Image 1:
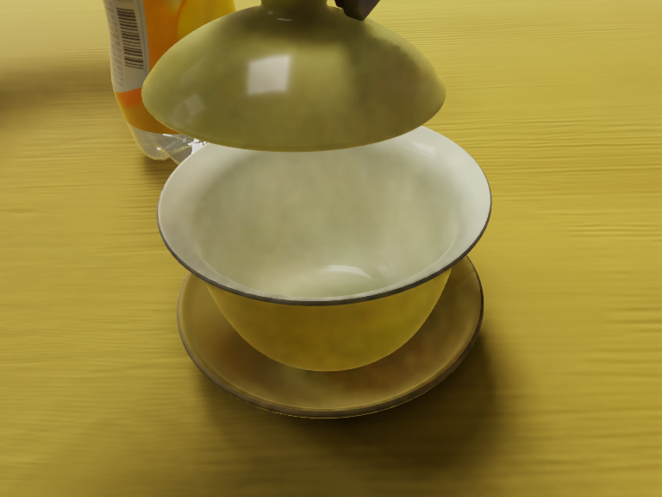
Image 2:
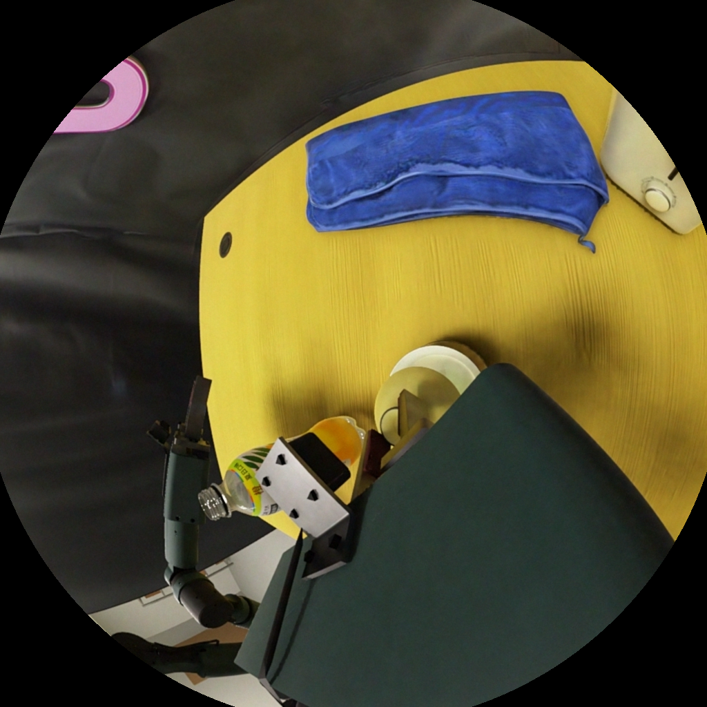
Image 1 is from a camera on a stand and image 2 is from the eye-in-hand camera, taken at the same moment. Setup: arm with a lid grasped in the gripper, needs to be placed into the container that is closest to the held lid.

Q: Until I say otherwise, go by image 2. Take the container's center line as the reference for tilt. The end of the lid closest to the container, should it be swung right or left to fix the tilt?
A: It should be swung left.
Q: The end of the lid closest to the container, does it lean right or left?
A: It leans right.
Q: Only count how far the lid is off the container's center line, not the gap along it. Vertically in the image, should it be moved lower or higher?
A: Higher
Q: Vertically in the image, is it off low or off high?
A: Low
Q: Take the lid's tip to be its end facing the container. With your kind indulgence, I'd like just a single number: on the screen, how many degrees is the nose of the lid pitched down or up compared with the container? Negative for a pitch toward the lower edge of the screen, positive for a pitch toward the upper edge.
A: -3°
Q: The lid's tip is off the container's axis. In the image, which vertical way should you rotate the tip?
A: Up
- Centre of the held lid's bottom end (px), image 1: [295, 86]
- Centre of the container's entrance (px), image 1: [323, 186]
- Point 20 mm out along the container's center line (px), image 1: [319, 120]
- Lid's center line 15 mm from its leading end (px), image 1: [294, 24]
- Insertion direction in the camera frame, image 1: [0.04, 0.77, 0.64]
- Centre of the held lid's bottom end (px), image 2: [417, 416]
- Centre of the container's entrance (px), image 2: [434, 400]
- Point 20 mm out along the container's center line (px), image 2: [426, 406]
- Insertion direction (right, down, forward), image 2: [0.56, -0.08, 0.83]
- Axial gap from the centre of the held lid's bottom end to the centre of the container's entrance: 27.2 mm
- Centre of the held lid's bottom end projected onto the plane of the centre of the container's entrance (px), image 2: [428, 407]
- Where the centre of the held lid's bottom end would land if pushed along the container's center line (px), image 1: [303, 177]
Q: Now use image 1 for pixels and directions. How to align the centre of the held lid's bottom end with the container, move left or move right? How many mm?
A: Right, 5.5 mm
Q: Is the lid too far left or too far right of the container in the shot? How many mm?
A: Left, 5.5 mm
